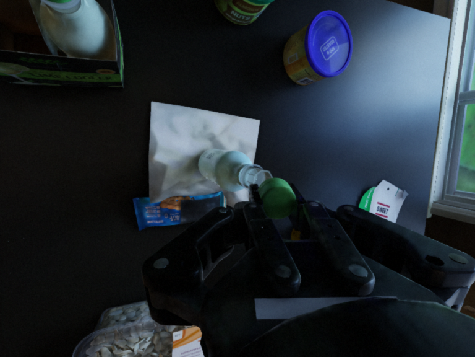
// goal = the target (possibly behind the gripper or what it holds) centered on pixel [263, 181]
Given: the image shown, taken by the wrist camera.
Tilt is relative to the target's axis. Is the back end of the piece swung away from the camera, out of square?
No
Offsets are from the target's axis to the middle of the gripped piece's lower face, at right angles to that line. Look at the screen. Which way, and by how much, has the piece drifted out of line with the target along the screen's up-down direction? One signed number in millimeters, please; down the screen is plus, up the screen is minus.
+6.5 mm
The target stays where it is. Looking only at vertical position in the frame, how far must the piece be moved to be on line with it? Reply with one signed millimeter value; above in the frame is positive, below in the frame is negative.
+6.5 mm
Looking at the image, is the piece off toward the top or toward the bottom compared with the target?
It's off toward the bottom of the image.
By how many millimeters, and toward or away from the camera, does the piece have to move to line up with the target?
2.9 mm away from the camera.
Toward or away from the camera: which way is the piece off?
Toward the camera
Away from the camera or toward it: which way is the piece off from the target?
toward
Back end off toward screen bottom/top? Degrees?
Toward screen bottom, 17°
